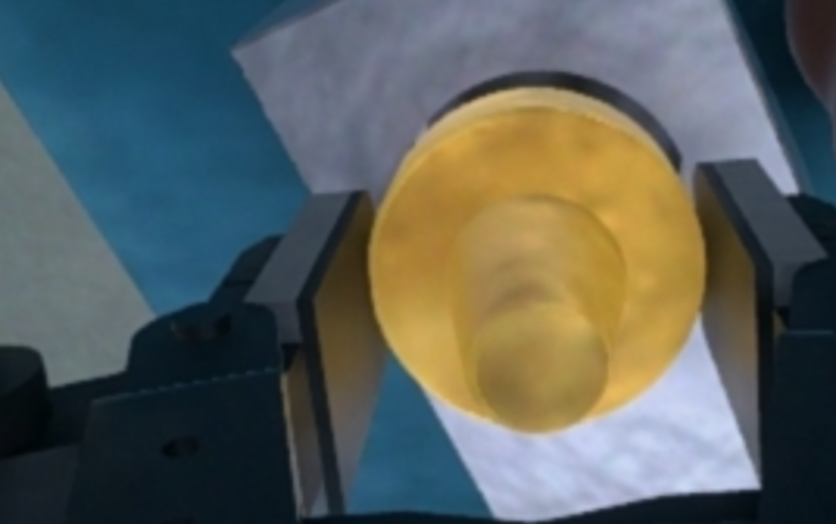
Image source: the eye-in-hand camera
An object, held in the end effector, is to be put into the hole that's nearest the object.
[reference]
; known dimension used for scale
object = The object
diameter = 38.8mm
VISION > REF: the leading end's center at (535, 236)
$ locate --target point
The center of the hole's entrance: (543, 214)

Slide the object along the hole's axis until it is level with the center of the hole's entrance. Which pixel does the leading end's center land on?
(538, 212)
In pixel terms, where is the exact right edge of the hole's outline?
(691, 237)
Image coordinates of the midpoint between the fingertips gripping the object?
(537, 270)
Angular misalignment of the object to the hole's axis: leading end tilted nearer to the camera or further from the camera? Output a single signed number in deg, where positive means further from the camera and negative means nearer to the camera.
8
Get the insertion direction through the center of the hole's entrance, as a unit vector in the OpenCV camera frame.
[0.11, -0.38, 0.92]
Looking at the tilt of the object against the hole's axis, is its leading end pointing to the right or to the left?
Left
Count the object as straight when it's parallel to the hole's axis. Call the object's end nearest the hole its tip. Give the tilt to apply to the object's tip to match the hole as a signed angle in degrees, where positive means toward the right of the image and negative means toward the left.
+3°
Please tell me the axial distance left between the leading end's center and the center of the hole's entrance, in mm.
8 mm
